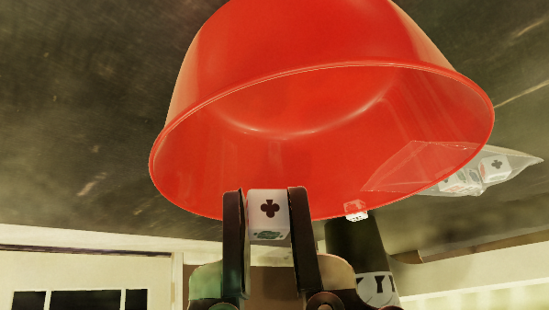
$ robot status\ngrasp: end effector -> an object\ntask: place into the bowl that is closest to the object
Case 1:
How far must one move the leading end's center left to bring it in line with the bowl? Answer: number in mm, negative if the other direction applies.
-20.6

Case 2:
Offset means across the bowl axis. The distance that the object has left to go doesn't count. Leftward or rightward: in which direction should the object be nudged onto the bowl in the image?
Rightward

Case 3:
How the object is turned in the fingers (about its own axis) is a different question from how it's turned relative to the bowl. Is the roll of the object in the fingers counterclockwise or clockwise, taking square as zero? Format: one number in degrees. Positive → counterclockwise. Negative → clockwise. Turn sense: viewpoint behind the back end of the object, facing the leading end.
-10.7

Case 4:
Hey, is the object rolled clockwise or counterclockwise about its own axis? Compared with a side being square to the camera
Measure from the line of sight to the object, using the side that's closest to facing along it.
clockwise

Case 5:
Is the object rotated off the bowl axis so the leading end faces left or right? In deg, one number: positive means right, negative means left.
1.8

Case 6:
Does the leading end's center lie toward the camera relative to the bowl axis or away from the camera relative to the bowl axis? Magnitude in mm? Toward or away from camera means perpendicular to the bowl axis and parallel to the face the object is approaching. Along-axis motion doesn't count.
away, 8.5 mm

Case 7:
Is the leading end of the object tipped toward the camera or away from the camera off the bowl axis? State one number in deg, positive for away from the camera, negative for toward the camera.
1.6

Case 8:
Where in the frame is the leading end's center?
(265, 196)

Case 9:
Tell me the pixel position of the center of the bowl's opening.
(316, 175)

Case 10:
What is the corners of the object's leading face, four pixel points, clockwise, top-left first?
(247, 188), (289, 188), (282, 203), (244, 203)

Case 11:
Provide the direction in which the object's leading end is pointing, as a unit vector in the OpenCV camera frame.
[-0.08, -0.92, 0.38]

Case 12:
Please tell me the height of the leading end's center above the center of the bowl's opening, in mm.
2.3 mm

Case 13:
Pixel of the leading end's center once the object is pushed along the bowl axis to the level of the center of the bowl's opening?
(265, 190)

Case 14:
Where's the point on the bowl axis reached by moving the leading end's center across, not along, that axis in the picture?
(317, 181)
